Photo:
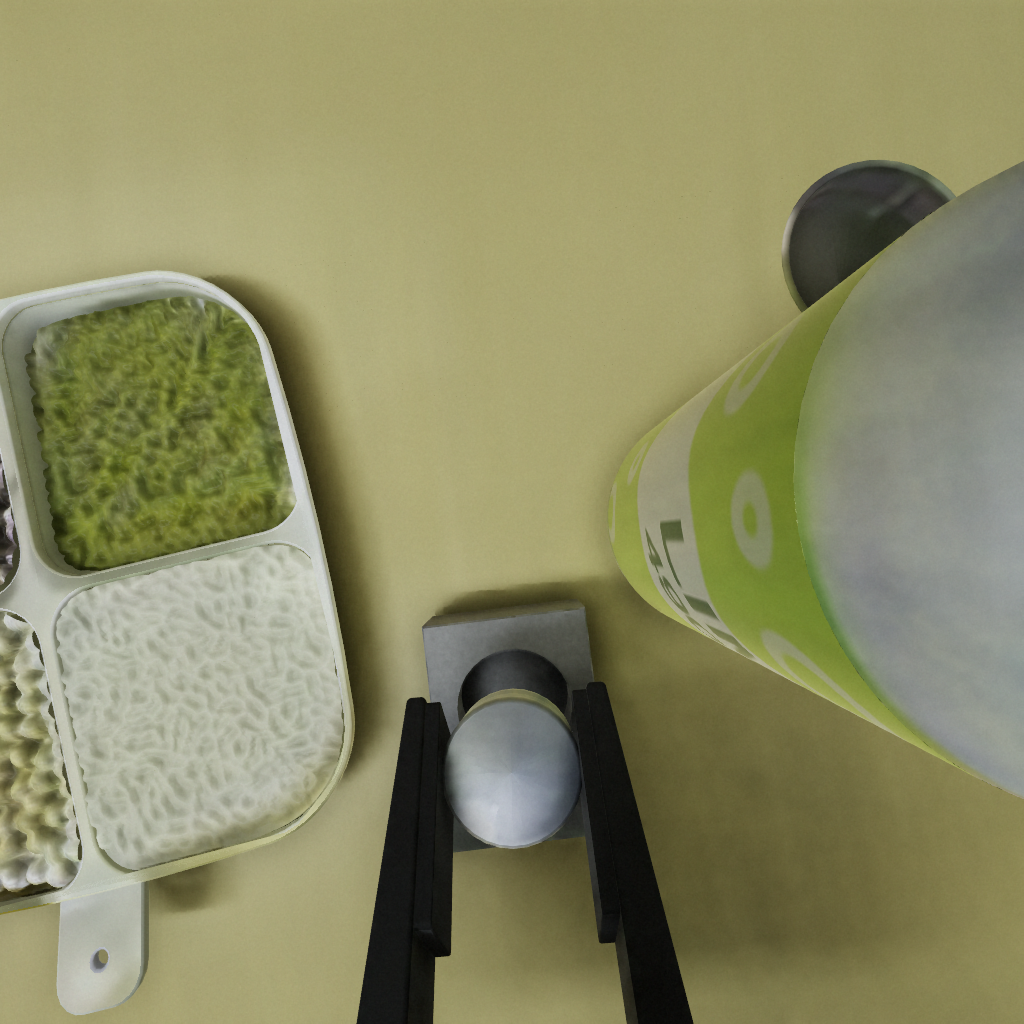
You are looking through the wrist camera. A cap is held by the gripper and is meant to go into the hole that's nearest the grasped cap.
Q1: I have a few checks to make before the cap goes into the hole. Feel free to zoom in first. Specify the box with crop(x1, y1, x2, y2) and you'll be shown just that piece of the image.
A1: crop(370, 630, 610, 870)
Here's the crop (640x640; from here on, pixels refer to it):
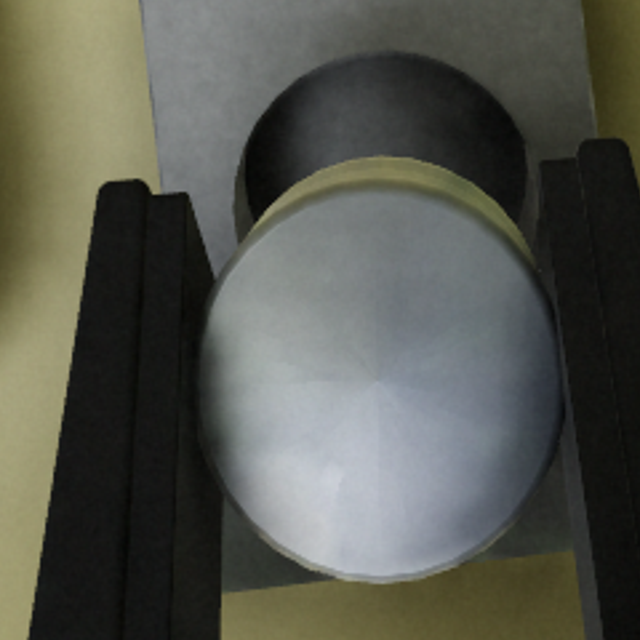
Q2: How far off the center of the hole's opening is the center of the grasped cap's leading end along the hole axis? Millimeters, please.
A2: 22.9 mm
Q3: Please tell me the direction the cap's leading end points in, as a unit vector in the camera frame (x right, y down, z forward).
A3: [0.03, 0.19, 0.98]
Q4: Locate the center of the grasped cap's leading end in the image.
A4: [385, 323]
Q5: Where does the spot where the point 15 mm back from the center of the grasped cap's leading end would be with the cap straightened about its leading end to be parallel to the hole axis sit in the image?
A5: [385, 389]
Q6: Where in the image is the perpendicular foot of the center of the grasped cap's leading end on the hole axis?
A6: [385, 277]
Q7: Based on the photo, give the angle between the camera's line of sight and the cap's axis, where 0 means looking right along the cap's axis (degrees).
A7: 11
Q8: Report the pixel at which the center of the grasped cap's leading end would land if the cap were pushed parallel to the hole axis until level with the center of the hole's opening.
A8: [385, 244]
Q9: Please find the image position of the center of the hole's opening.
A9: [385, 204]
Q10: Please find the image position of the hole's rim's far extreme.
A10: [385, 360]
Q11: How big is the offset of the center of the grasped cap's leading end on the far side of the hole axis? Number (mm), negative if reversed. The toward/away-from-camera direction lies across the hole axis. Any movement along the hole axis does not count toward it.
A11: 4.0
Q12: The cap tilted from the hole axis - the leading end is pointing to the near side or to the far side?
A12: Far side
